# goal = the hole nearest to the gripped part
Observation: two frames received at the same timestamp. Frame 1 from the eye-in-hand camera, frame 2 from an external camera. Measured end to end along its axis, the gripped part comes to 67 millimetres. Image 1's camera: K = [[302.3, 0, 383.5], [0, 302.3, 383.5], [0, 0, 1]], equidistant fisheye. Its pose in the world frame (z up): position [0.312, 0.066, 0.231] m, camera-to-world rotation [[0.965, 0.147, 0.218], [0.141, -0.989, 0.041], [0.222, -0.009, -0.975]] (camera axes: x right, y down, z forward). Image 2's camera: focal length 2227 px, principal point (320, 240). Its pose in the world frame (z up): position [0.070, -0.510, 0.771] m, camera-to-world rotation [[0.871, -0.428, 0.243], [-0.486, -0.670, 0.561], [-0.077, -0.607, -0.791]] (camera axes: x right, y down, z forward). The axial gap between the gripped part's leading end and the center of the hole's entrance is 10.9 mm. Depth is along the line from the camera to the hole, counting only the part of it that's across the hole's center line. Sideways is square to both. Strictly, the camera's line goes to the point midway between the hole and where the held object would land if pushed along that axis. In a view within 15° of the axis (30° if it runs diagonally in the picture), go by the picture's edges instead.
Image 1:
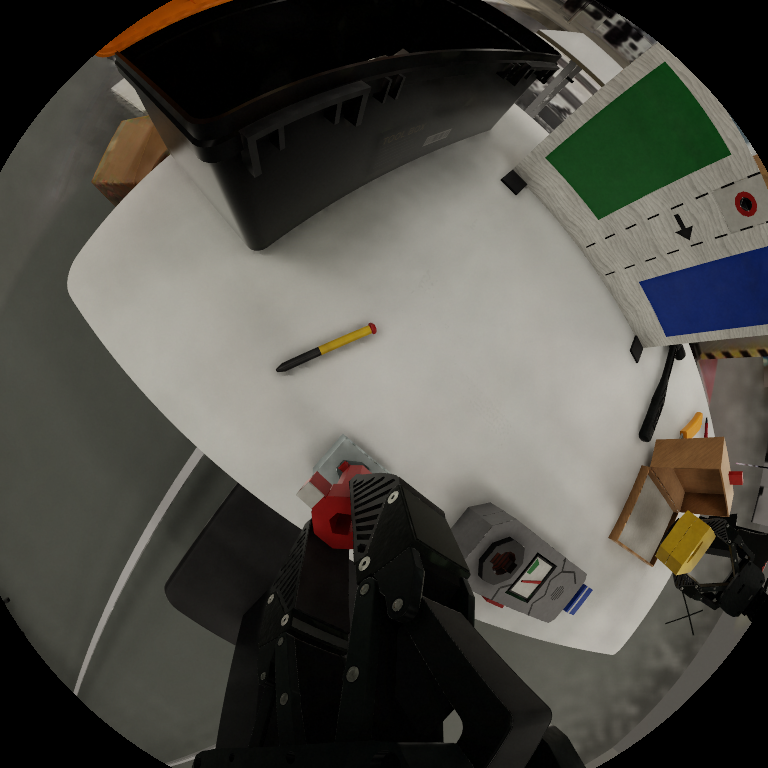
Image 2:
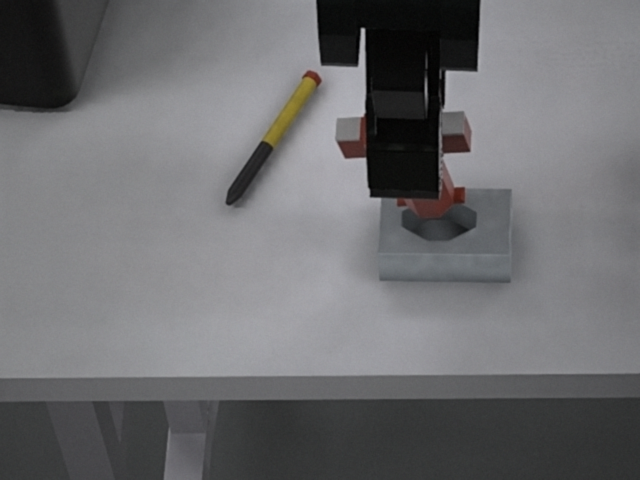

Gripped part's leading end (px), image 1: (357, 477)
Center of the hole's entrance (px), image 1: (356, 477)
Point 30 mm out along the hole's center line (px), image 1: (362, 491)
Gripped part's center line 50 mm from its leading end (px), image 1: (347, 509)
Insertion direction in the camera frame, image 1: [-0.22, 0.01, 0.98]
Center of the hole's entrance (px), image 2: (438, 219)
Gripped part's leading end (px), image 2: (432, 199)
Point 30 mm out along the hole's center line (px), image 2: (436, 175)
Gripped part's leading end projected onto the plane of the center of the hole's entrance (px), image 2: (433, 214)
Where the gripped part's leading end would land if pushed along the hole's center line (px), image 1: (355, 473)

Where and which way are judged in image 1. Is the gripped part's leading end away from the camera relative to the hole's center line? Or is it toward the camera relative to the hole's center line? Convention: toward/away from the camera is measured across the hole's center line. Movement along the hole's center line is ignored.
Toward

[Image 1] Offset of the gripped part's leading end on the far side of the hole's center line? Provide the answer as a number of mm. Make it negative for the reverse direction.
-3.3

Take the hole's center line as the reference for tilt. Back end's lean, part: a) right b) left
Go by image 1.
b

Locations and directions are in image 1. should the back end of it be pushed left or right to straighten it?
right
